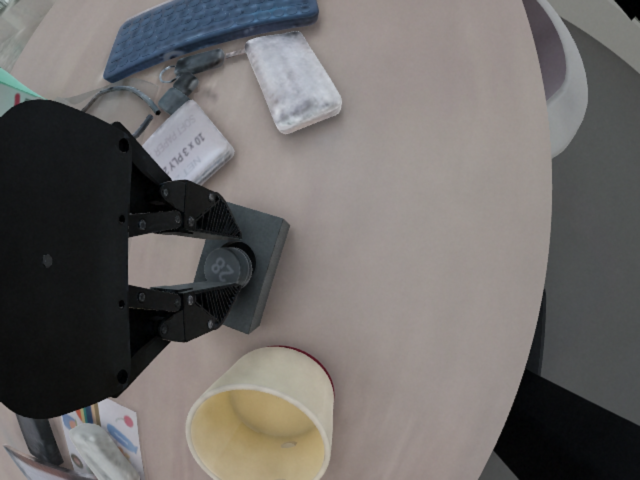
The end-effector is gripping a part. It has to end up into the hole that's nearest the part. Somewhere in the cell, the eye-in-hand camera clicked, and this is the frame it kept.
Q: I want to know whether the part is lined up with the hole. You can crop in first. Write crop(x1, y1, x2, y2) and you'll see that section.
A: crop(190, 210, 300, 320)
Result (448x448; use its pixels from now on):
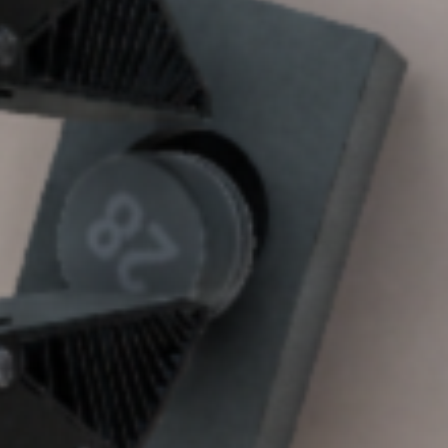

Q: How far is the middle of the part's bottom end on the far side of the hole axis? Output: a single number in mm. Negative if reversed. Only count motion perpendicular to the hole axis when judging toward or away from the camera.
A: 0

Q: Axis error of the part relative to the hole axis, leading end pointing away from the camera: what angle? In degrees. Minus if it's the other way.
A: -9

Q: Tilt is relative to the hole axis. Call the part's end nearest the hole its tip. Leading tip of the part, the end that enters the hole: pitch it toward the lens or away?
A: Away

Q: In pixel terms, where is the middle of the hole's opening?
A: (182, 215)

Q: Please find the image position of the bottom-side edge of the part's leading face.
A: (177, 326)

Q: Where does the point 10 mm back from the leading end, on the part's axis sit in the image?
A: (148, 241)

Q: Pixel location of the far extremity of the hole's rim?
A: (101, 213)

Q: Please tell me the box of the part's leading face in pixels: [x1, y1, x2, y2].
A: [104, 152, 254, 325]

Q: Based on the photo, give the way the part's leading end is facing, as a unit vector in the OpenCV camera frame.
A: [0.20, 0.06, 0.98]

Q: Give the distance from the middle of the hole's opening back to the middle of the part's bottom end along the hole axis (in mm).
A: 4

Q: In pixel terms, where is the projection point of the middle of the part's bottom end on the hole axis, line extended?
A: (175, 214)
